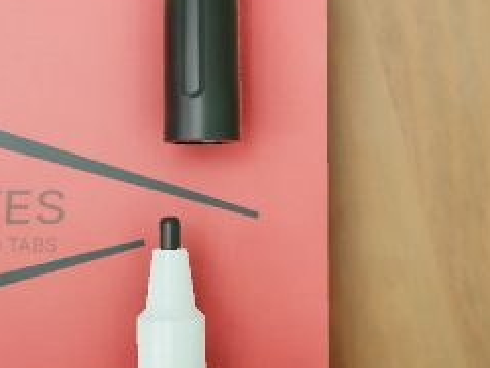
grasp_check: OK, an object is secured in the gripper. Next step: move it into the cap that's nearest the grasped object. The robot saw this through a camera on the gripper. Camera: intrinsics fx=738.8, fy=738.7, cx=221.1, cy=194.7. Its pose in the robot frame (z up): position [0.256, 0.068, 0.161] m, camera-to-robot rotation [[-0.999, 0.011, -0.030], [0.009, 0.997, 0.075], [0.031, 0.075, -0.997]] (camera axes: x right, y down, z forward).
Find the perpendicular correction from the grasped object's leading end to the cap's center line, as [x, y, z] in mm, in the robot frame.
[-6.1, 0.5, -8.2]
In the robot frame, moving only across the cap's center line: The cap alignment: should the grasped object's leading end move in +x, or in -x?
-x
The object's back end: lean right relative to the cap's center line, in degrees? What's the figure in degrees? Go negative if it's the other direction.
0
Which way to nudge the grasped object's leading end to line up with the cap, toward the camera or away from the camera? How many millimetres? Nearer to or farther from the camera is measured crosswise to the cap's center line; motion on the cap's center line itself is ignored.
Can't tell exactly from this view: somewhere between 10 mm toward and 18 mm away. I'd look again from closer, or from another side.
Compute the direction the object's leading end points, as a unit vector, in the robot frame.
[0.01, -0.99, -0.11]
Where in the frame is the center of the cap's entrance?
(202, 142)
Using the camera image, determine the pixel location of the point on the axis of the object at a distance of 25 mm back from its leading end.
(171, 356)
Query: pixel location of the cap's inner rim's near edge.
(203, 141)
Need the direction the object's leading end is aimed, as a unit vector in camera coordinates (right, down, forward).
[-0.02, -1.00, 0.03]
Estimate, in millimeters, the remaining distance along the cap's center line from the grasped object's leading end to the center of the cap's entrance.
14 mm
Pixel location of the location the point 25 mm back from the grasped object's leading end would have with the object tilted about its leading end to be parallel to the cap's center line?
(171, 354)
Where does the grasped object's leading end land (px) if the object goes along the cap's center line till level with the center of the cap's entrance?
(168, 140)
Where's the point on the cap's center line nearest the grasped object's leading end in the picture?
(203, 213)
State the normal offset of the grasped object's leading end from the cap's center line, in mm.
10 mm
